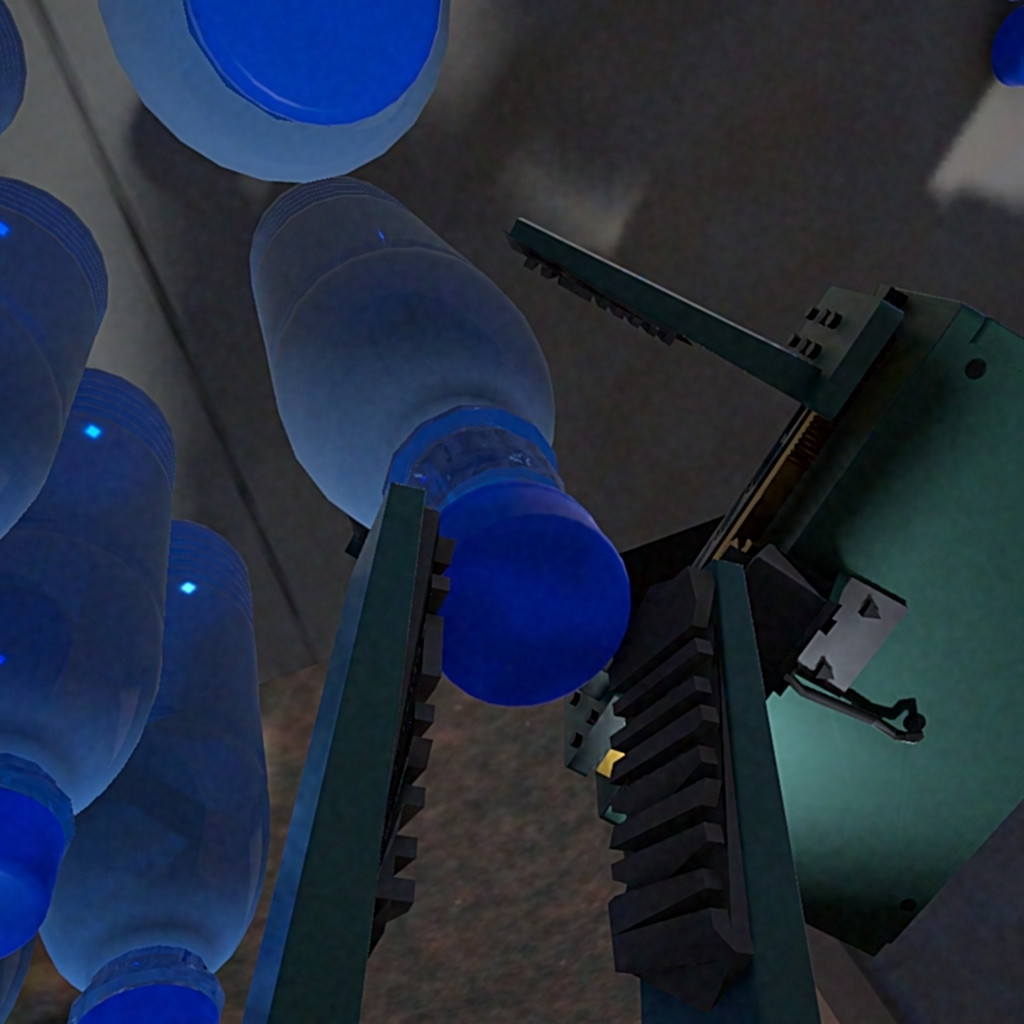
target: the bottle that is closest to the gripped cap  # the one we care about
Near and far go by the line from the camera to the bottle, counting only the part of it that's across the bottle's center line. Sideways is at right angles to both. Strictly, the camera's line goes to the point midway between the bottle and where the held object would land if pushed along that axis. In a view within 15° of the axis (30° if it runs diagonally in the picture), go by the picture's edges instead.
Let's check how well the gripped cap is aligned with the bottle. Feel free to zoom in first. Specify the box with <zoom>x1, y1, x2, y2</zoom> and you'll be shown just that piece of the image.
<zoom>300, 390, 690, 780</zoom>
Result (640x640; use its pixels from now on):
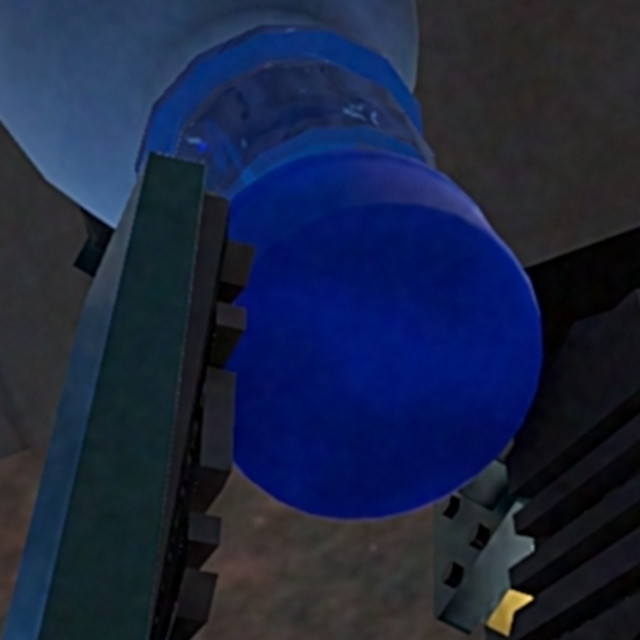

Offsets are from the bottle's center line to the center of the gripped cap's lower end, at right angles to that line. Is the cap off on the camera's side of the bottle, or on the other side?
the camera's side

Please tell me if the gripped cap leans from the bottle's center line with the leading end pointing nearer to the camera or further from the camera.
Further

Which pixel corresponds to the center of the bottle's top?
(329, 239)

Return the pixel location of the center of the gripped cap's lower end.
(342, 304)

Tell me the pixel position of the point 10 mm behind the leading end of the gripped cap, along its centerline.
(371, 355)

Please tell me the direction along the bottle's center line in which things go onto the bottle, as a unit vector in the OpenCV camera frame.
[-0.30, -0.46, 0.84]

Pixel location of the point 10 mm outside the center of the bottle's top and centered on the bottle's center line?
(361, 292)

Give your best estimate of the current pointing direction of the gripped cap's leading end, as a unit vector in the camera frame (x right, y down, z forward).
[-0.24, -0.35, 0.91]

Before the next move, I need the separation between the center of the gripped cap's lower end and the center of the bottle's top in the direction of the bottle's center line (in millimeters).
13.1 mm

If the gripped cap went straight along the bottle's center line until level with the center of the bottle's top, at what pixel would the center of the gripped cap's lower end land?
(302, 233)

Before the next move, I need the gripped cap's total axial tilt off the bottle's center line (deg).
8.0 degrees
